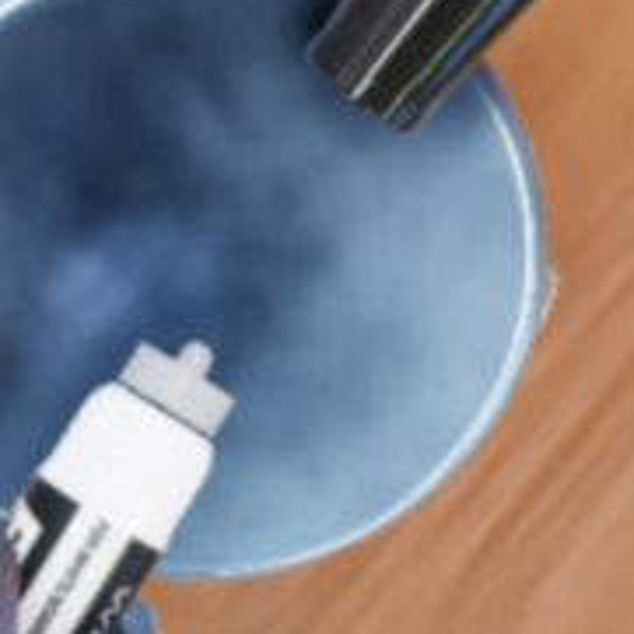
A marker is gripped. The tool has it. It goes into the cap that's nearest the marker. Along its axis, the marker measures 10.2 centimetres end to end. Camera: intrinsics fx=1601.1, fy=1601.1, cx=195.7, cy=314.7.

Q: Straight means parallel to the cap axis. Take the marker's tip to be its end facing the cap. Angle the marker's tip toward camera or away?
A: toward

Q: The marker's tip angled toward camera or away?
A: away

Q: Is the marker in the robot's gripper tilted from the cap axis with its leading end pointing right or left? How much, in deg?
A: left, 7 degrees

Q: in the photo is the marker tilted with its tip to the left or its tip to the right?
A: left

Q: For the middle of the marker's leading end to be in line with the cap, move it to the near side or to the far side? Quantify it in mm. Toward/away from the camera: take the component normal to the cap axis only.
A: Hard to tell from this view: somewhere between 2.0 mm to the near side and 11.0 mm to the far side. I'd look again from closer, or from another side.
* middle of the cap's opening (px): (358, 93)
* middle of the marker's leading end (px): (204, 345)
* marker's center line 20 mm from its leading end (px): (114, 489)
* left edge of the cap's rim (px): (310, 54)
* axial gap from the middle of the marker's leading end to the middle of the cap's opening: 33.6 mm
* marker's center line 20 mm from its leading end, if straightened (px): (106, 466)
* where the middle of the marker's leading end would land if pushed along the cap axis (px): (384, 122)
